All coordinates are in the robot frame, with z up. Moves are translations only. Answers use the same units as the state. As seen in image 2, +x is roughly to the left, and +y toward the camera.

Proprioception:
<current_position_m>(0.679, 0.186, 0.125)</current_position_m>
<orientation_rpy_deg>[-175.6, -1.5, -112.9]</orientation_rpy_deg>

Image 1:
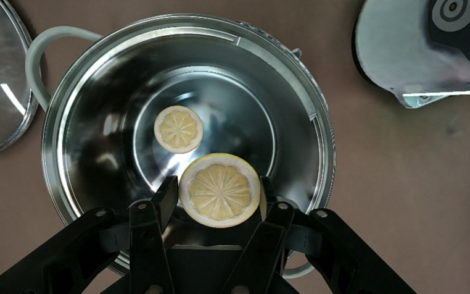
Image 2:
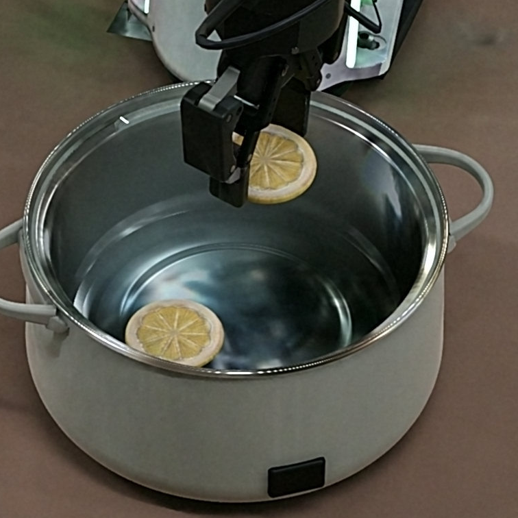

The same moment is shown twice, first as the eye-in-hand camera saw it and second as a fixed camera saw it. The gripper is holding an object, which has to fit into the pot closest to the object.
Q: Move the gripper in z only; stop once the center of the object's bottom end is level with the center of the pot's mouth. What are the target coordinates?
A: (0.679, 0.186, 0.089)
